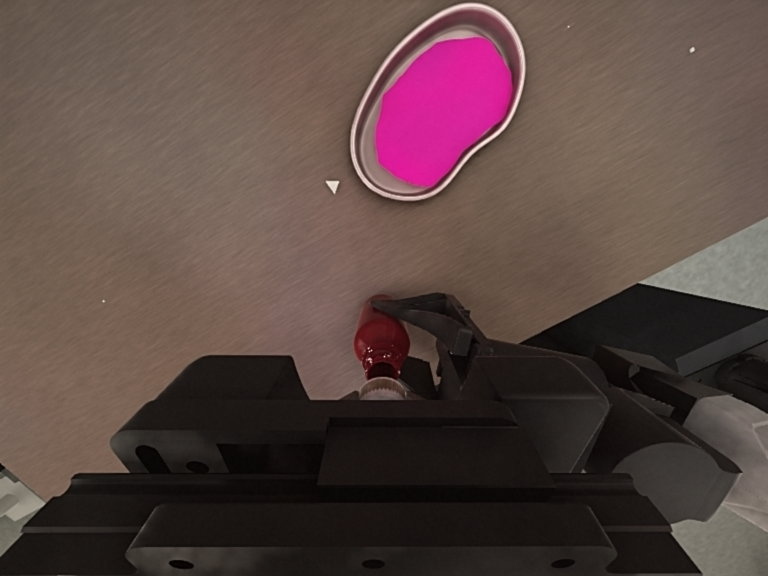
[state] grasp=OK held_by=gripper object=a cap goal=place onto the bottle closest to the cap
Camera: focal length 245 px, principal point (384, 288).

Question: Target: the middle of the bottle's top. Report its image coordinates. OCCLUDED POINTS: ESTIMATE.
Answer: (382, 374)

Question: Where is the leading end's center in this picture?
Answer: (381, 396)

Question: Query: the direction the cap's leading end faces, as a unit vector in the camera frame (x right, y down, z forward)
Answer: [-0.02, -0.32, 0.95]

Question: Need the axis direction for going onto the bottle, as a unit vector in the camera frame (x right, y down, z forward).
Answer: [-0.02, -0.24, 0.97]

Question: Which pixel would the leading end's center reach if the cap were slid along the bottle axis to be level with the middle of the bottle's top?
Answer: (381, 371)

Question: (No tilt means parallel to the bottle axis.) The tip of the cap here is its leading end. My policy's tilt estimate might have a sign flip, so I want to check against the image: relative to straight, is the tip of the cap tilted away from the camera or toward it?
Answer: The tip is tilted toward the camera.

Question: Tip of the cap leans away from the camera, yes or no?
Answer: No

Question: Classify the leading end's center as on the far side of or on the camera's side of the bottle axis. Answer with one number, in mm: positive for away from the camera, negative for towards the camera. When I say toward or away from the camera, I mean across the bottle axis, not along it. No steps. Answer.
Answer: -2.7

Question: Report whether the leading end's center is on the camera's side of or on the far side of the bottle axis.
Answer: camera's side
